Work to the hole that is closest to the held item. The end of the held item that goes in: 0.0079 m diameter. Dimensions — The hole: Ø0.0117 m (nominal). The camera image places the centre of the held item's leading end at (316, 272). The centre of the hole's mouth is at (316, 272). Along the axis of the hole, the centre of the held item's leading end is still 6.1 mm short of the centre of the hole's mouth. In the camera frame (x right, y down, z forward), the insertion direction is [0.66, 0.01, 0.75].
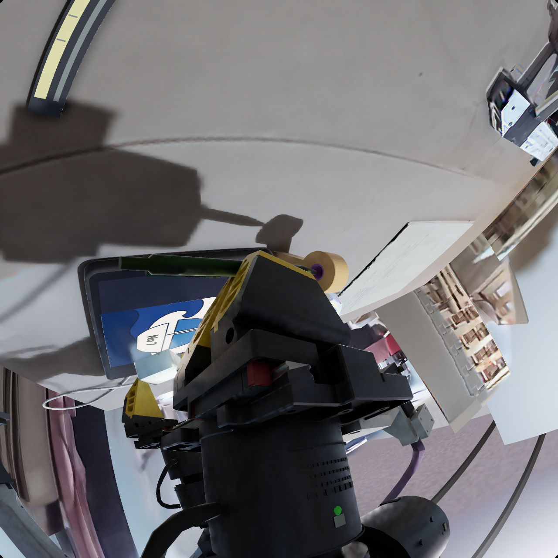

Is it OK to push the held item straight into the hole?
Not yet. Move the held item 3.7 mm farther from the camera. Then slide it straight in.

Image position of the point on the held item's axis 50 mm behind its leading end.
(272, 270)

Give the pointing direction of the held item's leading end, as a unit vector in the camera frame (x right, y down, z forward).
[0.67, 0.01, 0.74]

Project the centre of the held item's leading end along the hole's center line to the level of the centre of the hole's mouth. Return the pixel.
(320, 272)
